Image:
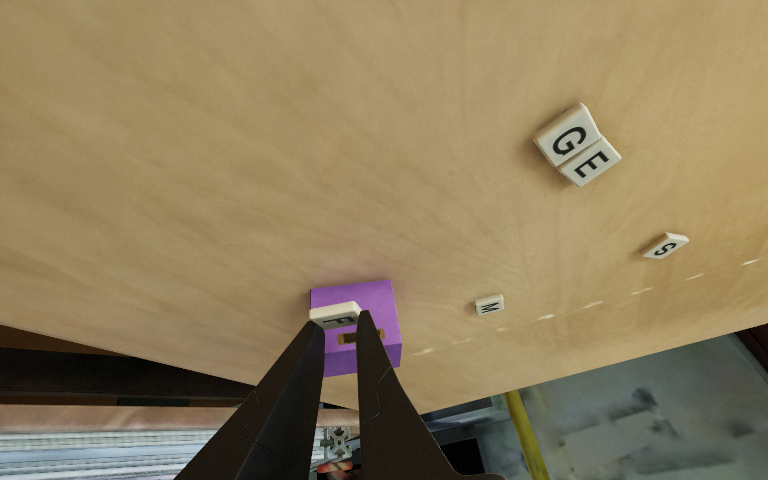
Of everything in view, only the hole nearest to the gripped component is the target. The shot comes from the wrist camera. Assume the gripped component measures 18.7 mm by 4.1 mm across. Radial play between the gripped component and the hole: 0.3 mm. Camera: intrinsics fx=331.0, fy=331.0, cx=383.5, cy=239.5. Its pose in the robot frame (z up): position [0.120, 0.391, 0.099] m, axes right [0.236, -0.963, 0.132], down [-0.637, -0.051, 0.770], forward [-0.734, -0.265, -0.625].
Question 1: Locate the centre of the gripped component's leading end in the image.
(345, 322)
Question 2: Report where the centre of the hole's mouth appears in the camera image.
(361, 336)
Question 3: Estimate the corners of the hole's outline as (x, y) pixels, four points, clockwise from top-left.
(341, 334), (379, 329), (381, 338), (342, 343)
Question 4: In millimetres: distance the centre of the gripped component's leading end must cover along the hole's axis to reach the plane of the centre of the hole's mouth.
27 mm
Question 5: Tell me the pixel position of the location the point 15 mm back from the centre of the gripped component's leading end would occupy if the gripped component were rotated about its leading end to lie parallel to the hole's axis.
(341, 305)
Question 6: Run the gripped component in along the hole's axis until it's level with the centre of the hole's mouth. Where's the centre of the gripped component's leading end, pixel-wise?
(350, 346)
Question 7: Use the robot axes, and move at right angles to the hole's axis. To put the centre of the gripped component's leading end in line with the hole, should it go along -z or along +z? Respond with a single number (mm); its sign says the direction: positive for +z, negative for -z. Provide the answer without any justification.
-4
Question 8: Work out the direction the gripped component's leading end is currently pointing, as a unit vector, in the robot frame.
[-0.89, -0.42, -0.15]
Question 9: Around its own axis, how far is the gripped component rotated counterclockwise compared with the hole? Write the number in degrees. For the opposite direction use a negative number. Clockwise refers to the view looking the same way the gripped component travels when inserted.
-1
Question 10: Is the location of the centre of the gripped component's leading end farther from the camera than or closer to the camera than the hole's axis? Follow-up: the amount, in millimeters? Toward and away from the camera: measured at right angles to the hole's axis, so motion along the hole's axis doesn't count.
Closer, 4 mm
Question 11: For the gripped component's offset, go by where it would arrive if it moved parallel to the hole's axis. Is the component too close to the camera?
Yes.
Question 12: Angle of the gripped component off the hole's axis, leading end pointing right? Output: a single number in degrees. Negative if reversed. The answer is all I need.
12
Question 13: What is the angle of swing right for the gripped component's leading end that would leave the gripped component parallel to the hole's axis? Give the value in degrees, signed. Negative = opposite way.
-12
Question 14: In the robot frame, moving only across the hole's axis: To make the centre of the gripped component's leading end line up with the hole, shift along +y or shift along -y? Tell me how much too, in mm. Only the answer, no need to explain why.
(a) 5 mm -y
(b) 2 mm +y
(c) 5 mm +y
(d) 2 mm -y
a
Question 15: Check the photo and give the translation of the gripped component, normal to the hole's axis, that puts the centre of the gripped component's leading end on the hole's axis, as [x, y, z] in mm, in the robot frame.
[1.4, -5.5, -4.3]
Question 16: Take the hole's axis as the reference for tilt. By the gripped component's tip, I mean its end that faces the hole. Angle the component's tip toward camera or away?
toward
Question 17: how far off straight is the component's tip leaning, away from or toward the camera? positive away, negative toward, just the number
+8°
